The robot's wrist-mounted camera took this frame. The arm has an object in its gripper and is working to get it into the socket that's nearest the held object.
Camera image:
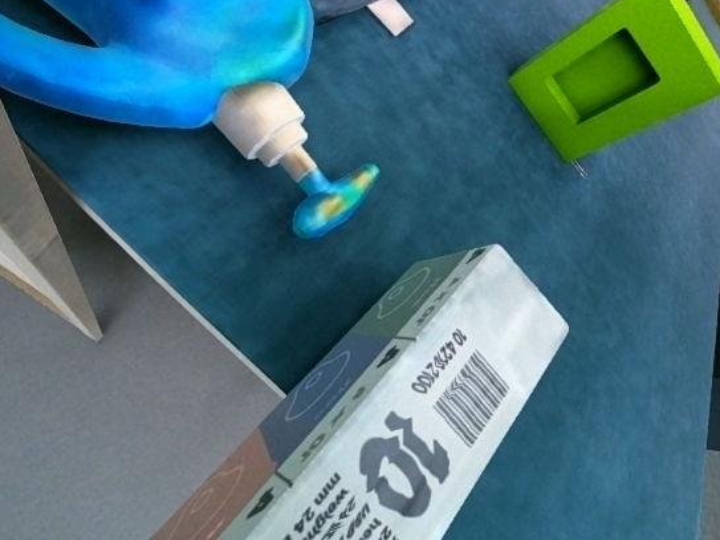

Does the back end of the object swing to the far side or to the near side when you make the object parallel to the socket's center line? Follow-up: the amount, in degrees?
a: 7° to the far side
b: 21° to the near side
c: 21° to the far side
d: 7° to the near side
d
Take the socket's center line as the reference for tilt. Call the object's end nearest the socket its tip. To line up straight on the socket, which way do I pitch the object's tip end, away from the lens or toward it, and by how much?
Away from the lens, 7°
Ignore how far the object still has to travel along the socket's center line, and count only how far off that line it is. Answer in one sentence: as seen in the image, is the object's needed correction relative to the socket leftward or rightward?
Its needed correction is leftward.
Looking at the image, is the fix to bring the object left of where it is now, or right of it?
The fix is to bring it left.
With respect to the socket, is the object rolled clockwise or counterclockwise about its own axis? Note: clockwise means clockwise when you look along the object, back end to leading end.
counterclockwise
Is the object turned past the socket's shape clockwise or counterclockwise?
counterclockwise
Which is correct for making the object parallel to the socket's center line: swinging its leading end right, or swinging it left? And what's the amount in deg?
left, 7°
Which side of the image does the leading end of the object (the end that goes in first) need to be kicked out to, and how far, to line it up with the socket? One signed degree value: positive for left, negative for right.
7°
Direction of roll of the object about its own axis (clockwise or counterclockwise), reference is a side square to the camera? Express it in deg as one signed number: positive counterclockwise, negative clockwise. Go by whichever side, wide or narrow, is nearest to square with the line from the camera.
-26
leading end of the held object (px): (484, 289)
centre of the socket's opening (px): (598, 80)
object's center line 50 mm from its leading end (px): (420, 369)
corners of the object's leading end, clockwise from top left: (417, 260), (503, 239), (572, 327), (470, 324)
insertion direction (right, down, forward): [0.54, -0.60, 0.59]
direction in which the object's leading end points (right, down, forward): [0.64, -0.61, 0.46]
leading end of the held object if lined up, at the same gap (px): (472, 280)
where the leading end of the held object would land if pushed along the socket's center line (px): (605, 85)
